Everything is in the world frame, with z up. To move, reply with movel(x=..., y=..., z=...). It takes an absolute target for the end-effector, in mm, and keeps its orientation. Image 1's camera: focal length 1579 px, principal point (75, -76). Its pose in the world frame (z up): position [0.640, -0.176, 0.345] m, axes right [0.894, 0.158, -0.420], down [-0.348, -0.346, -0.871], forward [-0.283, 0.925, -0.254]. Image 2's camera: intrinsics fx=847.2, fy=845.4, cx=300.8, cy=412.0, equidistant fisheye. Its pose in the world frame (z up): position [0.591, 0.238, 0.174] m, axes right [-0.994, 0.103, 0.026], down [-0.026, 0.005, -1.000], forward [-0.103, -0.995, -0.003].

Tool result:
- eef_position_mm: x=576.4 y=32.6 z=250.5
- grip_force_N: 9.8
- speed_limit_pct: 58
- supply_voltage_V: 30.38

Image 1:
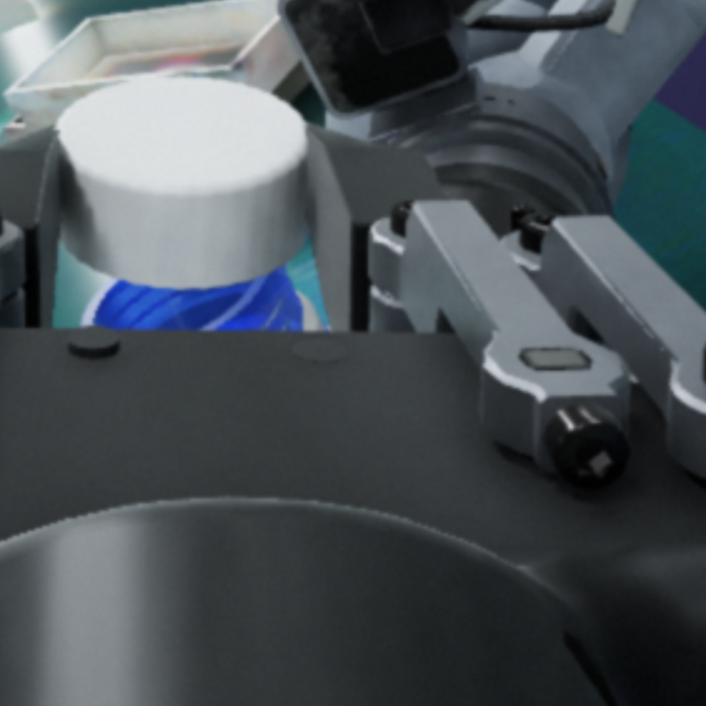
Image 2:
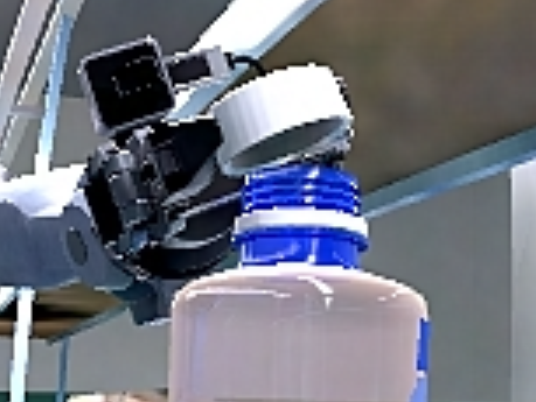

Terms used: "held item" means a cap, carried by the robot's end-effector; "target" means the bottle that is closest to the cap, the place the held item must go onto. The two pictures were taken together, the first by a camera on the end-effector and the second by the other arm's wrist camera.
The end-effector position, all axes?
x=576.4 y=32.6 z=250.5
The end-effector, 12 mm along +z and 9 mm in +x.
movel(x=585.4, y=32.6, z=262.5)
